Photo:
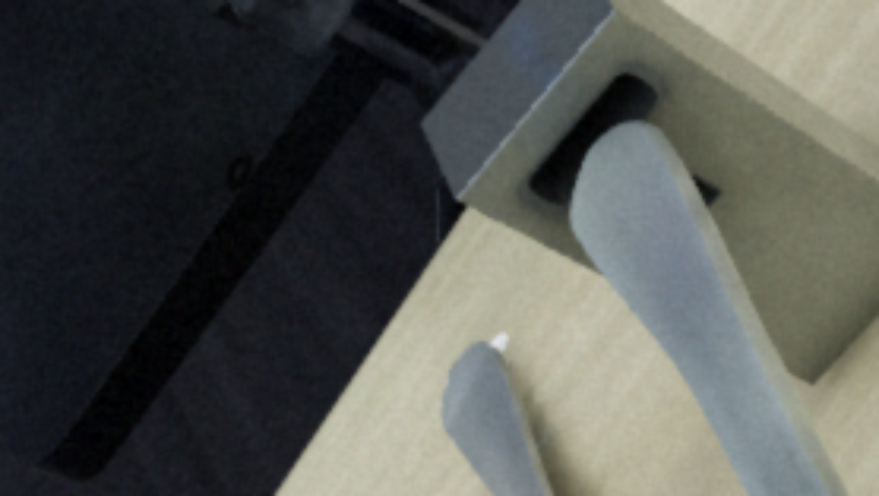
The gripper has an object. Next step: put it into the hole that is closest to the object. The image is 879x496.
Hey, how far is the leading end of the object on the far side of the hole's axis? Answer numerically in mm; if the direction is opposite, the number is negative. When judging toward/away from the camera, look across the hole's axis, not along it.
-0.6
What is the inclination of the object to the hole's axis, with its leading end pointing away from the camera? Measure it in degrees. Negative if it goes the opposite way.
-2.8
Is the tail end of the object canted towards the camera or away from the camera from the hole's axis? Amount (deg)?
2.8° away
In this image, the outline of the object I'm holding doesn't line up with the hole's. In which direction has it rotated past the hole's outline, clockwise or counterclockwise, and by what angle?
Counterclockwise, 7.1°.
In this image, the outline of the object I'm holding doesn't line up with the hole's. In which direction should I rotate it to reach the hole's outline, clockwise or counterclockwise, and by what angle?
Clockwise, 7.1°.
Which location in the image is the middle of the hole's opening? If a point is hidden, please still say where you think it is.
(593, 140)
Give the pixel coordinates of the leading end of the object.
(599, 149)
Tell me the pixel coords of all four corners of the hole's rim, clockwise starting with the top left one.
(623, 67), (665, 94), (565, 210), (522, 187)
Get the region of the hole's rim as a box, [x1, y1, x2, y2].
[522, 67, 665, 210]
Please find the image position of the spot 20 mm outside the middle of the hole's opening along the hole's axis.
(636, 216)
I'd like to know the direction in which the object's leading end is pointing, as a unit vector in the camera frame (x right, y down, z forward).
[-0.41, -0.63, 0.66]
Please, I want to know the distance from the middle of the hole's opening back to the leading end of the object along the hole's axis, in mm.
3.2
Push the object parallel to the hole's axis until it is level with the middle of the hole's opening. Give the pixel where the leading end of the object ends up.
(592, 138)
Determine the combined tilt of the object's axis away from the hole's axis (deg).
2.9
